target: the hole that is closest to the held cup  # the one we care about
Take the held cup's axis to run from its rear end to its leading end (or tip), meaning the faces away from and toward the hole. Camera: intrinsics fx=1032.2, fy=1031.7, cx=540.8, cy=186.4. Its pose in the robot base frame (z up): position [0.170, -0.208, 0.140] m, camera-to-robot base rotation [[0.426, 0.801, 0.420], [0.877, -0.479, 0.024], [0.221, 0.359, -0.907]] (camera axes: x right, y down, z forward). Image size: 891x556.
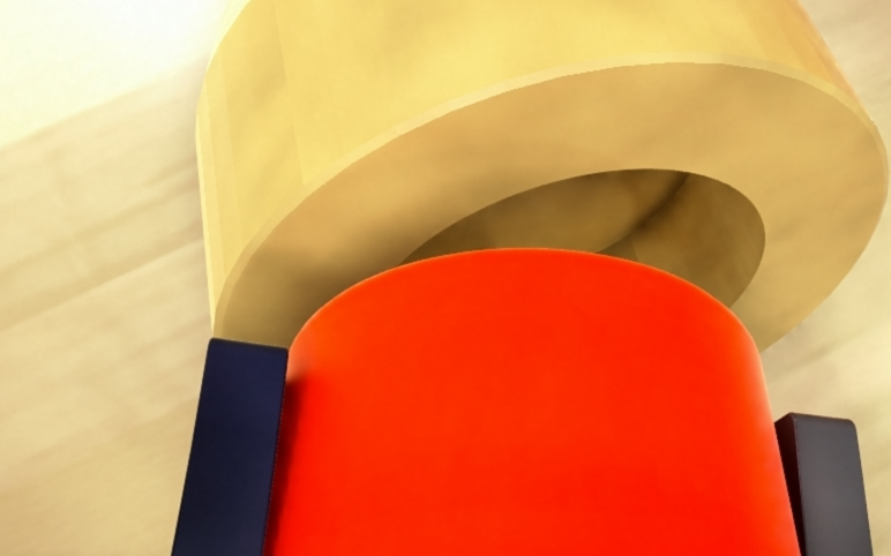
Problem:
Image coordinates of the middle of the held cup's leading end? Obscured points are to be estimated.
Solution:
[523, 365]
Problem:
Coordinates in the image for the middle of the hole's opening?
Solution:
[568, 303]
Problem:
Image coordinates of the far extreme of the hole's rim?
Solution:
[590, 388]
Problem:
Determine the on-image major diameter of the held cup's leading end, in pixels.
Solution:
456 px
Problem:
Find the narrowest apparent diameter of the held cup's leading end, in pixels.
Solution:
219 px
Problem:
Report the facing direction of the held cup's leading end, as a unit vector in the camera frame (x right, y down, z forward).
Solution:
[-0.01, -0.79, 0.62]
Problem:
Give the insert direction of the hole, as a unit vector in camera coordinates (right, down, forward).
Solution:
[-0.26, -0.77, 0.58]
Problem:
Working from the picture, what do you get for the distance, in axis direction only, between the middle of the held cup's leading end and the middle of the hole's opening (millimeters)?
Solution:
12.6 mm
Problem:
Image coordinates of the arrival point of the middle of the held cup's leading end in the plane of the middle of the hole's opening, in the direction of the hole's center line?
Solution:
[496, 272]
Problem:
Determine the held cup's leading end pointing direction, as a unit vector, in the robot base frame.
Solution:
[-0.38, 0.38, -0.84]
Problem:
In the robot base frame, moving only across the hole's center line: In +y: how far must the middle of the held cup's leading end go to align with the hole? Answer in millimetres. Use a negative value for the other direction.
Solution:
5.6
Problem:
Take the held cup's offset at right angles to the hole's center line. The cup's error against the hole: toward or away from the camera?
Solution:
Toward
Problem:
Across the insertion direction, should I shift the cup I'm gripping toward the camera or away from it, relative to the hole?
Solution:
I should shift it away from the camera.
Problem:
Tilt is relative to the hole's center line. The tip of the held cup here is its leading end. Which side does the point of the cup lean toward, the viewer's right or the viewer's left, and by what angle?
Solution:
The viewer's right, 14.2°
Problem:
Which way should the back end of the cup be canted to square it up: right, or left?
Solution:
It should be canted right.
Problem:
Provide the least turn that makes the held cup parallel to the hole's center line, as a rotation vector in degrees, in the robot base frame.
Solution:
[-12, 5, 7]
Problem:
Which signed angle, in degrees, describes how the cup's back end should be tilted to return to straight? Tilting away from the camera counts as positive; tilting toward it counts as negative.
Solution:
+3.0°
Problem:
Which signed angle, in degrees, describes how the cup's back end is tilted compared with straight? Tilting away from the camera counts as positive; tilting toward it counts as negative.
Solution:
-3.0°
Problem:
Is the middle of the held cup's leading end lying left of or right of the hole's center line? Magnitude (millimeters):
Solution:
Left, 7.2 mm
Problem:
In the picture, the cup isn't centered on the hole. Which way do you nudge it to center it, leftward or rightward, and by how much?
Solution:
Rightward, 7.2 mm
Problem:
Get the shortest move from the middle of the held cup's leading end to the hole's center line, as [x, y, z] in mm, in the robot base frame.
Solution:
[11.8, 5.6, -5.6]
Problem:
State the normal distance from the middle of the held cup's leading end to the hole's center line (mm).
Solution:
14.2 mm
